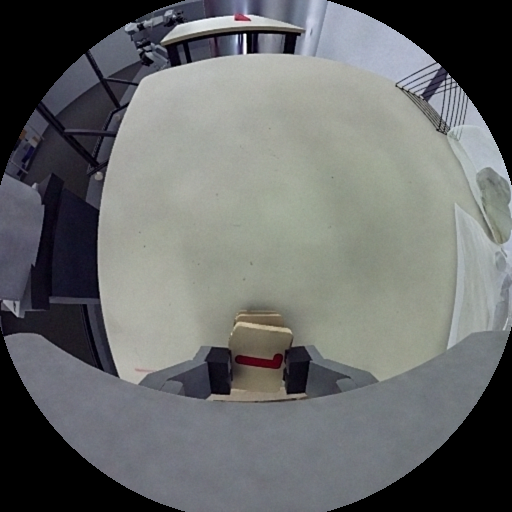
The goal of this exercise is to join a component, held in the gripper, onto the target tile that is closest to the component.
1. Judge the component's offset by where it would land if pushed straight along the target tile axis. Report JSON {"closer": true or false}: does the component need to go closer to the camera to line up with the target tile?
{"closer": true}

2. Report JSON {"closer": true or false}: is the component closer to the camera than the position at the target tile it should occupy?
{"closer": false}

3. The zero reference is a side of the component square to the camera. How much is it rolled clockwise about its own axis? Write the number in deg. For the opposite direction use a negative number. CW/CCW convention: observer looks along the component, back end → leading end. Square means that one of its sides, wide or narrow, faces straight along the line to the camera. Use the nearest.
11

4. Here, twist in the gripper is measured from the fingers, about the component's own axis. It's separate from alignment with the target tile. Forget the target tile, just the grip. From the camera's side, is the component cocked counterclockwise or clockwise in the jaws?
clockwise

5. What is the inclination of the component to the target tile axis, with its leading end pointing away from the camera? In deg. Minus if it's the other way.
-10

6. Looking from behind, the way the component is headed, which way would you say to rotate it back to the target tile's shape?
Counterclockwise.

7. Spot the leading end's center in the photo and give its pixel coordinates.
(256, 357)

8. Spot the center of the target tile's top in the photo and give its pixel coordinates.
(258, 346)

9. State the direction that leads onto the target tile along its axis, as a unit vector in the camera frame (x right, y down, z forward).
[-0.02, 0.20, 0.98]

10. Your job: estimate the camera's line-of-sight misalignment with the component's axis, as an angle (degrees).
30°

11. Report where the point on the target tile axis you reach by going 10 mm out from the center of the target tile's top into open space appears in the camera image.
(259, 351)

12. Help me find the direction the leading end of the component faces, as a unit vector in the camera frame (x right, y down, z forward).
[-0.01, 0.03, 1.00]

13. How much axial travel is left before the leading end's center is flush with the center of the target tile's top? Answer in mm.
13.9 mm

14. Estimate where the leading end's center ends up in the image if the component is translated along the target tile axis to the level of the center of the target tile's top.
(255, 349)

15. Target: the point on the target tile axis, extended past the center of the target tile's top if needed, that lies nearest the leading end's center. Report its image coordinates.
(259, 354)
